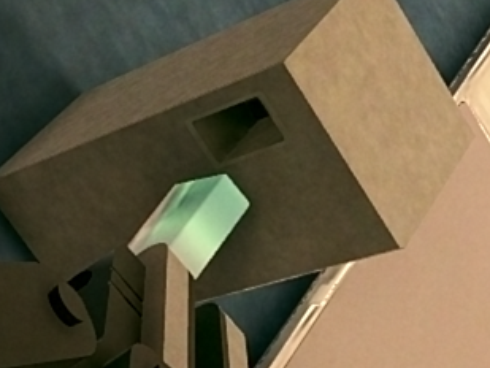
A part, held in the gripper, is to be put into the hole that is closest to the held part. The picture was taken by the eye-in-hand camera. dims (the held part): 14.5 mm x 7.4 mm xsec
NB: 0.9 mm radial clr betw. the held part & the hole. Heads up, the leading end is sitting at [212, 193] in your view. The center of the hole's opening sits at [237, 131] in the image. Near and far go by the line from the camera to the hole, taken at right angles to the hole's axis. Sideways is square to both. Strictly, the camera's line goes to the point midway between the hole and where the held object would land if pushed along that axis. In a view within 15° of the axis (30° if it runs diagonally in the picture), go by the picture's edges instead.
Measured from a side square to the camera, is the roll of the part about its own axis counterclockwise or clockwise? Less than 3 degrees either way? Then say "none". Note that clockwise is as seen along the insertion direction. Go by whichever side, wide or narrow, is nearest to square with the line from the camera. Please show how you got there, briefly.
Across its leading end, its midline runs from [199, 178] to [225, 208]
Square to the camera, that would run from [195, 180] to [229, 206]
So it's rolled about 25° clockwise
=> clockwise
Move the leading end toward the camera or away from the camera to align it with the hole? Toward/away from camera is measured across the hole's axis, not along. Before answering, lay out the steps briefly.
Leading end at [212, 193], hole at [237, 131]
Gap along the axis ≈ 5.6 mm
Pushed straight in, it lands at [227, 175]
Its miss has a component of 40.1 px away from the camera
Scale that way ≈ 4.05 px/mm
Offset = 40.1 / 4.05 = 9.9 mm
=> toward
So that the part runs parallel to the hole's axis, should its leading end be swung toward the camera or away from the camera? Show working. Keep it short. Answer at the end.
If it were straight, the part would be seen about 47° from end-on
It's seen about 59° from end-on
Its tail end leans 59 - 47 = 12° away from the camera, so its leading end points toward the camera
=> away
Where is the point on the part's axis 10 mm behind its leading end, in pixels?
[182, 233]
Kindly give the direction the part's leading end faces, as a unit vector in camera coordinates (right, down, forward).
[0.48, -0.67, 0.56]
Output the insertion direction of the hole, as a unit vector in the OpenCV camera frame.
[0.42, -0.54, 0.73]
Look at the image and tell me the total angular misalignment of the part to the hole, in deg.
12 degrees
